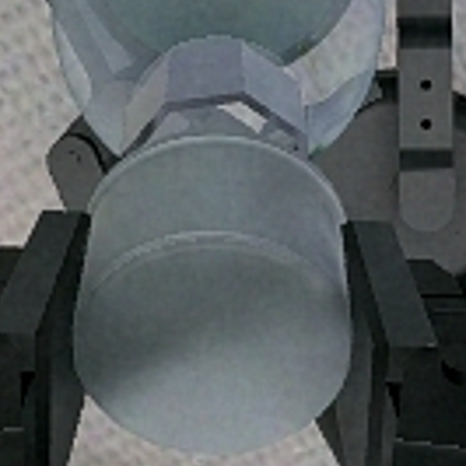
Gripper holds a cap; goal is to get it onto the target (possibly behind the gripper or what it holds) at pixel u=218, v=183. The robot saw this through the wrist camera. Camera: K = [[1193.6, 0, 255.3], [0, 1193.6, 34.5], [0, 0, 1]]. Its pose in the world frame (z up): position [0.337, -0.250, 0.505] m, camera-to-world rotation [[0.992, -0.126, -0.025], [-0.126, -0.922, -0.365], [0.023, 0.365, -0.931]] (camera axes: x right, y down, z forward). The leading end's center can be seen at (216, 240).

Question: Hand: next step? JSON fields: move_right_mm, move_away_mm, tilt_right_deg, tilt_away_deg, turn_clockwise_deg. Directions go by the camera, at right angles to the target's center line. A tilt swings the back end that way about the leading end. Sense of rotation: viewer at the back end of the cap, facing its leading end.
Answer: {"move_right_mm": 0.1, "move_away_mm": -4.5, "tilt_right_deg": 1, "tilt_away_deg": -5, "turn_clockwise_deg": 0}
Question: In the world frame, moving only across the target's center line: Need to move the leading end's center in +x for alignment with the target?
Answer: yes
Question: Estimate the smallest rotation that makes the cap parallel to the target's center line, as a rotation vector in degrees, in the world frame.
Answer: [-5, 1, 0]
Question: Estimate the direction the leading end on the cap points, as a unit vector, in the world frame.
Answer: [0.02, 0.08, -1.00]
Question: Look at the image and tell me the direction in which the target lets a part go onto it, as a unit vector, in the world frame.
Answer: [0.00, 0.00, -1.00]
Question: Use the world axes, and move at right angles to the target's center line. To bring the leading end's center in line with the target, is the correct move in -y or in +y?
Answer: +y
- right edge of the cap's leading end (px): (348, 242)
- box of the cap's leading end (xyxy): [83, 127, 347, 344]
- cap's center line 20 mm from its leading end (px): (212, 345)
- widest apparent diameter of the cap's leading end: 264 px
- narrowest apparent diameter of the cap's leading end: 217 px
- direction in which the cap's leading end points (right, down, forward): [-0.01, -0.44, 0.90]
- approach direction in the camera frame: [-0.02, -0.36, 0.93]
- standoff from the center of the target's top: 7.2 mm
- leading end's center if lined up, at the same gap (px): (217, 210)
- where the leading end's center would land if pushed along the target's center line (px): (216, 212)
